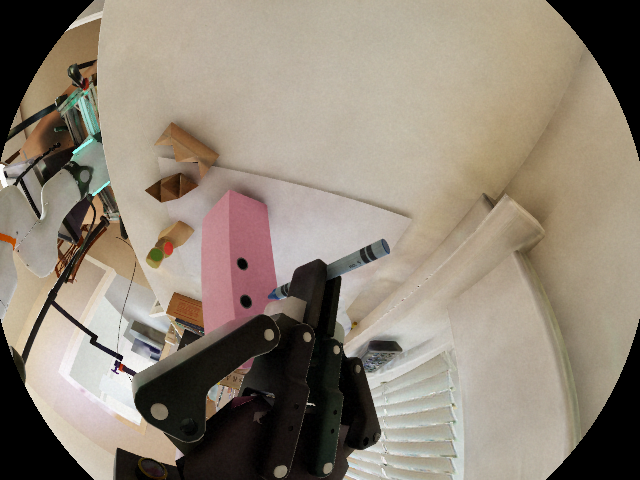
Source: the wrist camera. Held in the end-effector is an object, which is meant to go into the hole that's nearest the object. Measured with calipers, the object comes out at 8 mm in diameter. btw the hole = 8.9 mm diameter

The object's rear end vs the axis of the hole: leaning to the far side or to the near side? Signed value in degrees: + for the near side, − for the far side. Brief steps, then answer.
Leading end at [268, 297]
50 mm back along its center line: [321, 275]
If it were straight, that would be at [323, 274]
The difference has a component of 2.3 px to the near side
At about 0.97 px/mm, that's 2.3 / 0.97 = 2.4 mm
Its rear end leans asin(2.4 / 50) = 3° that way, so its leading end points to the far side
Answer: +3
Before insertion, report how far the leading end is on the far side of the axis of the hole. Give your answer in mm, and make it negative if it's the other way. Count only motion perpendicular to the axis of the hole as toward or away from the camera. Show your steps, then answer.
Leading end at [268, 297], hole at [246, 301]
Gap along the axis ≈ 18.6 mm
Pushed straight in, it lands at [253, 303]
Its miss has a component of 6.2 px to the far side
Scale that way ≈ 1.04 px/mm
Offset = 6.2 / 1.04 = 6.0 mm
Answer: +6.0
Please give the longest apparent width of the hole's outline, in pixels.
12 px
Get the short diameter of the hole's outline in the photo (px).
9 px
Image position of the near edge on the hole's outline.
[241, 303]
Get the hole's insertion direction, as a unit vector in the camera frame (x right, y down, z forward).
[-0.76, 0.42, 0.50]
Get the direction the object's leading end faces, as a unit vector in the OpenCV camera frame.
[-0.74, 0.41, 0.54]
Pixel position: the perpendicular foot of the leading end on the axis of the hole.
[260, 295]
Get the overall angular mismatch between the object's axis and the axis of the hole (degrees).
3 degrees
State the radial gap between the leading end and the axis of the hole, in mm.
7.0 mm
